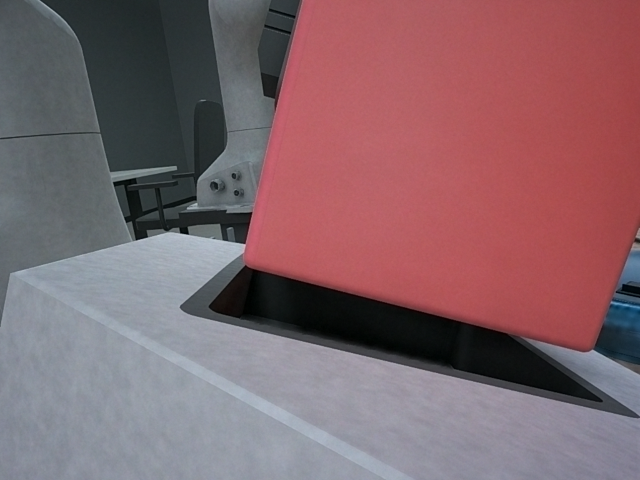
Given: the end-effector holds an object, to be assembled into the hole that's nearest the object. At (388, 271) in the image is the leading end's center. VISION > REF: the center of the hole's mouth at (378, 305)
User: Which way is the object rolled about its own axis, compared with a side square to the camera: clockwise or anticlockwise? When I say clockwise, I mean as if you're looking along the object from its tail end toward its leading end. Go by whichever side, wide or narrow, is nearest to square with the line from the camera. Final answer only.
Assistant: anticlockwise

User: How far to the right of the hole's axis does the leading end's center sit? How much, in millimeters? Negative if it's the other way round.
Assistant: 0

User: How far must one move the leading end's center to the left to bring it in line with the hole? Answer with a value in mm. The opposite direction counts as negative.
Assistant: 0

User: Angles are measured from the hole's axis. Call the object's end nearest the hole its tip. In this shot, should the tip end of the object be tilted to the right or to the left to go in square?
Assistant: It should be tilted to the right.

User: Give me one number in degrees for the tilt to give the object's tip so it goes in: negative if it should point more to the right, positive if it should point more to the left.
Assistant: -2°

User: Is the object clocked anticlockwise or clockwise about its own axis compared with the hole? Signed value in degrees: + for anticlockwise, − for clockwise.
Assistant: 0

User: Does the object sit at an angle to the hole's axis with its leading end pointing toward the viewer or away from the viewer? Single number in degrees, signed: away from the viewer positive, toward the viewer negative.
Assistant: +3

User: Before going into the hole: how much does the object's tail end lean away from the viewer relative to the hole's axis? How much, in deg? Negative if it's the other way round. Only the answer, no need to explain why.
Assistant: -3

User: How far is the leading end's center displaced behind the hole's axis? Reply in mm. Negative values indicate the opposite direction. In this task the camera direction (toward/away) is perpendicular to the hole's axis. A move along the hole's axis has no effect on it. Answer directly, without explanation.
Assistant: +2
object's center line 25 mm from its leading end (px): (415, 180)
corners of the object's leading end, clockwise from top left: (271, 222), (466, 272), (596, 359), (236, 267)
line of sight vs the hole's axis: 78 degrees
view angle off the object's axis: 80 degrees
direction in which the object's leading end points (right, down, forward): [-0.26, 0.95, 0.15]
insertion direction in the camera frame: [-0.24, 0.97, 0.09]
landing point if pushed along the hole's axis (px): (379, 304)
